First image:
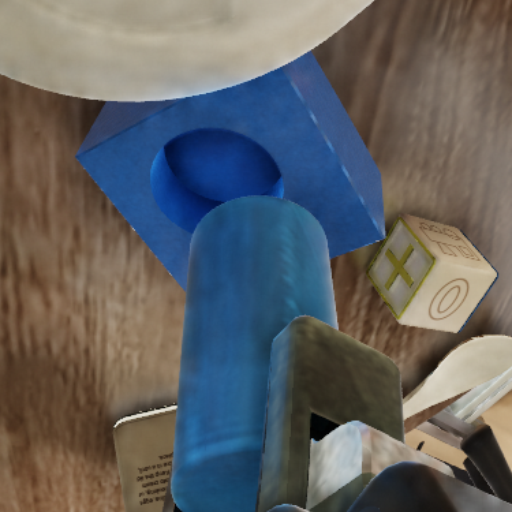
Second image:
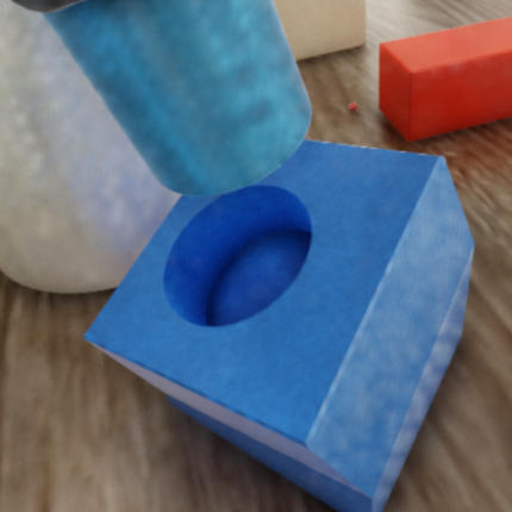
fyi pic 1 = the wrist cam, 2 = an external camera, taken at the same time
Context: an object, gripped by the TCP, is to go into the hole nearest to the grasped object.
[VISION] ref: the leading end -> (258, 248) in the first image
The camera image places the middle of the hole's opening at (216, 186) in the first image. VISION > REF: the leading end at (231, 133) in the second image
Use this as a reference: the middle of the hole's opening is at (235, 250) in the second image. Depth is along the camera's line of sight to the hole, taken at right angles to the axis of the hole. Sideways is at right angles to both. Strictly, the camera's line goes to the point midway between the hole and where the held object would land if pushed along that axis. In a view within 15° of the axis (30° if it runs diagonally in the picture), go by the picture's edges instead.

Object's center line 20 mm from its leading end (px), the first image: (260, 316)
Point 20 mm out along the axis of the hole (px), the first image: (203, 237)
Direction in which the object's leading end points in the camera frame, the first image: [0.01, -0.69, 0.72]
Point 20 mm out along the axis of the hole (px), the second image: (181, 188)
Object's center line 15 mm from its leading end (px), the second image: (194, 63)
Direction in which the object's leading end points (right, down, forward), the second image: [0.28, 0.66, 0.70]
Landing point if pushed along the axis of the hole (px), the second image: (286, 211)
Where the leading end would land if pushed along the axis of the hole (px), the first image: (268, 188)
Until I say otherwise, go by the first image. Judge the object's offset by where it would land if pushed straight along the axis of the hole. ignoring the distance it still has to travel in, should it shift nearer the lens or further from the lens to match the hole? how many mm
further from the lens, 2.4 mm
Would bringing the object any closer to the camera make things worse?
Yes
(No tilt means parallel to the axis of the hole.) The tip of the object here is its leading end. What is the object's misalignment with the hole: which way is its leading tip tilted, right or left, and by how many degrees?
Left, 6.4 degrees
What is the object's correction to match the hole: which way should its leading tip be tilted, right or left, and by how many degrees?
Right, 6.4 degrees
